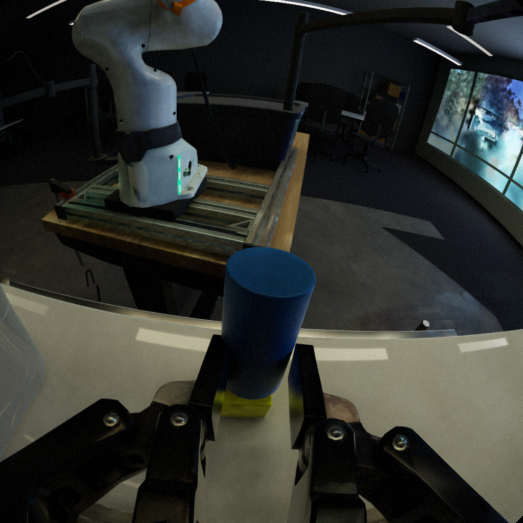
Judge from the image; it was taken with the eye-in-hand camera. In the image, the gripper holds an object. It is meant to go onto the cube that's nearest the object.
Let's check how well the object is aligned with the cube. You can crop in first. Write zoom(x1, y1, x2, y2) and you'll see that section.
zoom(150, 200, 370, 420)
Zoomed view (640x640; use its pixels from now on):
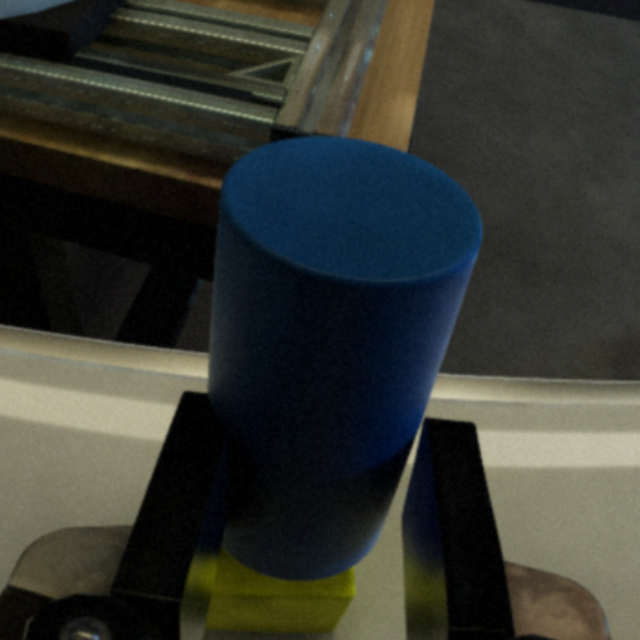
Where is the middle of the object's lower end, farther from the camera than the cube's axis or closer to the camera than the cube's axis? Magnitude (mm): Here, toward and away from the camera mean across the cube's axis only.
farther, 1 mm
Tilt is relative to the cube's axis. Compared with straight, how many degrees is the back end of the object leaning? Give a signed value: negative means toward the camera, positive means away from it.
+10°
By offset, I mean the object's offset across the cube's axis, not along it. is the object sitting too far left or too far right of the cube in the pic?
too far right
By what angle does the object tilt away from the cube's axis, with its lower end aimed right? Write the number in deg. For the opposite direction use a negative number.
0
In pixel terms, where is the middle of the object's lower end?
(294, 504)
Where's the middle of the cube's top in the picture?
(271, 520)
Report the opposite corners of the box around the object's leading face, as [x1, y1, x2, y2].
[203, 435, 383, 582]
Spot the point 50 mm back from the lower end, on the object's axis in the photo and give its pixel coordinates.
(344, 274)
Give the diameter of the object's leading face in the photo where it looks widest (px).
181 px
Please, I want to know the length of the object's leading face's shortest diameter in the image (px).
145 px
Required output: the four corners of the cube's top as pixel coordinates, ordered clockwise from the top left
(194, 445), (349, 452), (357, 598), (184, 593)
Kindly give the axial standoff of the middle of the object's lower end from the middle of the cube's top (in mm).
6 mm
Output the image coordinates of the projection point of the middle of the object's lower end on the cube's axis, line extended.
(273, 508)
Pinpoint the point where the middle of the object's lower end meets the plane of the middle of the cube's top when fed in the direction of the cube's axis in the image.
(291, 516)
